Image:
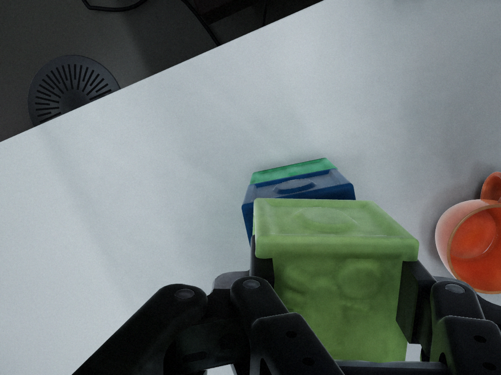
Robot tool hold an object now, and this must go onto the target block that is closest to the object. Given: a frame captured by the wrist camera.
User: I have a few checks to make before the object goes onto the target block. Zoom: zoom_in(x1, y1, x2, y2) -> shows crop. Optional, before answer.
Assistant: zoom_in(220, 130, 440, 350)
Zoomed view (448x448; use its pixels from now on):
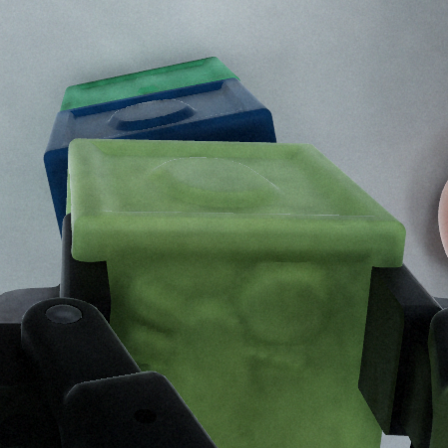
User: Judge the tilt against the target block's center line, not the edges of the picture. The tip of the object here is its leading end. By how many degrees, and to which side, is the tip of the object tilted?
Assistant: 3.0° to the left
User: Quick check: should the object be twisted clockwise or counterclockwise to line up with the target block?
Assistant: counterclockwise
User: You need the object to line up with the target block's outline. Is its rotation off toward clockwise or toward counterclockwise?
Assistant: It's off toward clockwise.
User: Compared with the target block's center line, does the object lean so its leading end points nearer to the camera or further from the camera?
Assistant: nearer
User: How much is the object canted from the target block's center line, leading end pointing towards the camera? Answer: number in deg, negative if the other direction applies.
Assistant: 3.0
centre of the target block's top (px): (177, 241)
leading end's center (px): (183, 254)
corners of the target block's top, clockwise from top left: (41, 153), (272, 108), (310, 328), (88, 366)
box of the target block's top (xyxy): [41, 108, 310, 366]
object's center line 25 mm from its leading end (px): (202, 301)
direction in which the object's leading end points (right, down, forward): [-0.01, -0.22, 0.98]
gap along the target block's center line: 8.6 mm
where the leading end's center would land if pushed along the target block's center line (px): (180, 242)
